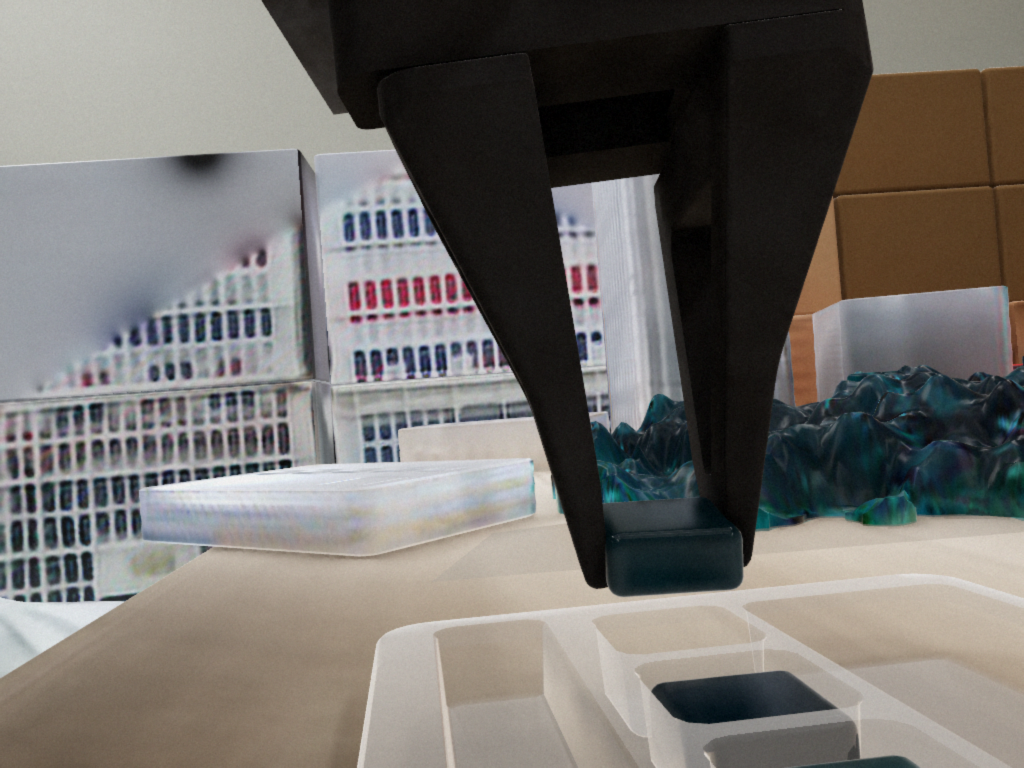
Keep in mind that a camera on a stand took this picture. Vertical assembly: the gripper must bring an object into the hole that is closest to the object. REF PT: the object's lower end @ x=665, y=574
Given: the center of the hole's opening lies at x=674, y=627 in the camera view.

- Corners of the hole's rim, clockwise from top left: x=589, y=617, x=716, y=604, x=772, y=639, x=623, y=656
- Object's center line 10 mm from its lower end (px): x=662, y=513
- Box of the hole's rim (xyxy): [589, 604, 772, 656]
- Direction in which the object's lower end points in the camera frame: [0.06, 0.99, 0.13]
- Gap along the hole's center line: 0.79 cm
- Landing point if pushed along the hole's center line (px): x=668, y=624
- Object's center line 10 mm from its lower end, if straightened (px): x=660, y=511
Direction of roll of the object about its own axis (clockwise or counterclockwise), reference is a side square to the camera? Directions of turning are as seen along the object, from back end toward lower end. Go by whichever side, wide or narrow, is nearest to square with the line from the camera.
Counterclockwise
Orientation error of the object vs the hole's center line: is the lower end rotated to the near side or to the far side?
Far side
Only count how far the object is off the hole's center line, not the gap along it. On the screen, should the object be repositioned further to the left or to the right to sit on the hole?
It should be repositioned further to the right.
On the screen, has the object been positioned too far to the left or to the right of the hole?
It has been positioned too far to the left.
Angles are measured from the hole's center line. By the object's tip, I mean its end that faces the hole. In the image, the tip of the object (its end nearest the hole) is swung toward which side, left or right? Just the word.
left
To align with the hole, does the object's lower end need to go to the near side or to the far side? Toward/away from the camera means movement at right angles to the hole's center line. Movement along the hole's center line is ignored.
Near side
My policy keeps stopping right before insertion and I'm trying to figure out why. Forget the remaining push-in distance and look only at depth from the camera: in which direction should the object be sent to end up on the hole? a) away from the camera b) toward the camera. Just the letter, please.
b
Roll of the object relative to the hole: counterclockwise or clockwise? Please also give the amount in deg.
Clockwise, 6°
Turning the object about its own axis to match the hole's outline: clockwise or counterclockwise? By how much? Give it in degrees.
Counterclockwise, 6°
